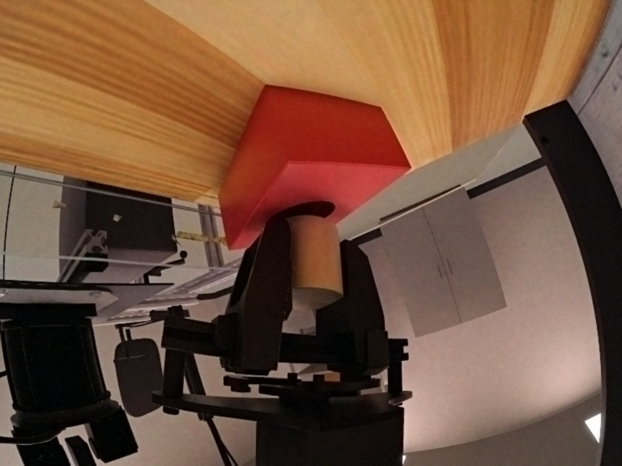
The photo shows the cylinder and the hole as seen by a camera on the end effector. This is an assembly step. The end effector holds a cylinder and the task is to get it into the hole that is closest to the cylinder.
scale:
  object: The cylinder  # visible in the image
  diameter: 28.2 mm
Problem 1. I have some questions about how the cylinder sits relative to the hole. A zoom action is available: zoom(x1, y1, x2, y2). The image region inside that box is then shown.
zoom(220, 180, 370, 330)
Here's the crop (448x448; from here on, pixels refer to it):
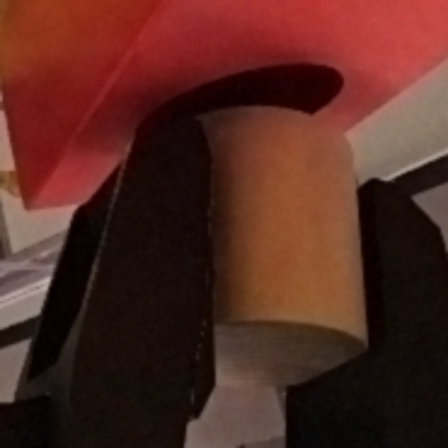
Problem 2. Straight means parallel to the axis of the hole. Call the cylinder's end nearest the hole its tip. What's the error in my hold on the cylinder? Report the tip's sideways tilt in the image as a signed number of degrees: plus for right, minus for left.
14°
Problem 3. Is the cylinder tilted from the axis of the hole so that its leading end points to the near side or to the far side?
Far side
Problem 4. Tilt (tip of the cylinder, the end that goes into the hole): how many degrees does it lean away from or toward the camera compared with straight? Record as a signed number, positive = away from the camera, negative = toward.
17°
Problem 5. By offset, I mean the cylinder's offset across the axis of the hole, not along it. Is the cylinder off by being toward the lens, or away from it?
Away from the lens, 2 mm.
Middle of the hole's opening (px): [240, 112]
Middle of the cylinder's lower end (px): [254, 160]
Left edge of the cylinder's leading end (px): [157, 168]
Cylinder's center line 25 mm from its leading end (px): [256, 326]
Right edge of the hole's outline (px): [343, 82]
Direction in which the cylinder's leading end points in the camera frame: [-0.02, -0.85, 0.52]
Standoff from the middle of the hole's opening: 7 mm
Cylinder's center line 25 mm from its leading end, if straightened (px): [304, 329]
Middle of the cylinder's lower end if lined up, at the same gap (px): [253, 156]
